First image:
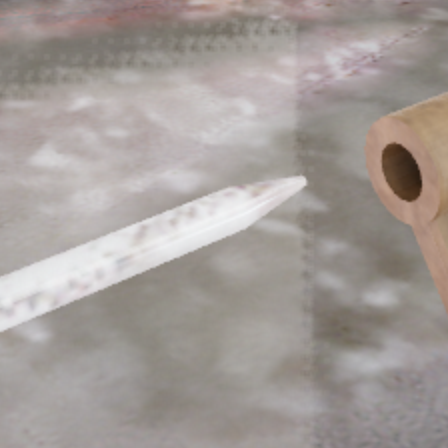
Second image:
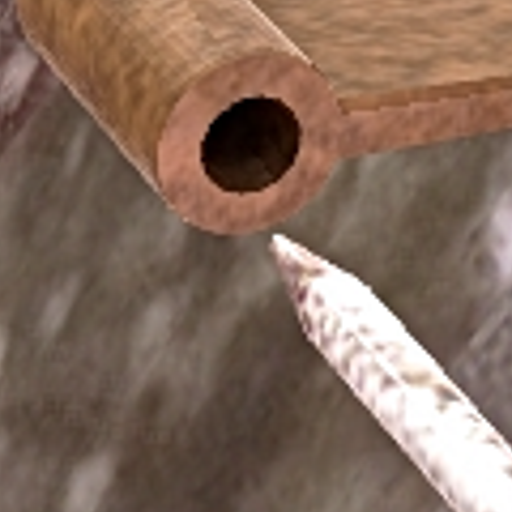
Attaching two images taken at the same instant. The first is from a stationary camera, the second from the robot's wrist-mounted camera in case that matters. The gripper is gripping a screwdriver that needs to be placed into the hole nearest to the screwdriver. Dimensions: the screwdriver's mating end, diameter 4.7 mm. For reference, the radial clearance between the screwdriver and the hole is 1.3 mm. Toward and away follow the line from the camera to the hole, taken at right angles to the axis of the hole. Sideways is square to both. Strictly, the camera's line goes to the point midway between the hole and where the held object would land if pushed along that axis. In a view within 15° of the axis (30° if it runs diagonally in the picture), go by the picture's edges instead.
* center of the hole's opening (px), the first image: (401, 172)
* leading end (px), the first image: (303, 180)
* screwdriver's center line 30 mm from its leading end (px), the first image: (50, 282)
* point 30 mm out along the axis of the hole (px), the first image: (178, 266)
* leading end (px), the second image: (278, 244)
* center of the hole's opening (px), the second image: (251, 145)
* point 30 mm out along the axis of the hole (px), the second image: (447, 360)
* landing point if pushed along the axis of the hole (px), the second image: (204, 160)
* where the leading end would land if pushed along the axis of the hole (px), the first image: (388, 146)
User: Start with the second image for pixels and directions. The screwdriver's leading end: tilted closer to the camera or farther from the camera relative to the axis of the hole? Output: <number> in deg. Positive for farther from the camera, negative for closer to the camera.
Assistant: -0.8
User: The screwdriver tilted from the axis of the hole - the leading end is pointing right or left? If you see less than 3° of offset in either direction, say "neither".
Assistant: neither
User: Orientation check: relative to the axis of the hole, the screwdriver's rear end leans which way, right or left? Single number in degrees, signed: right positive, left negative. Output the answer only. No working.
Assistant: -0.6
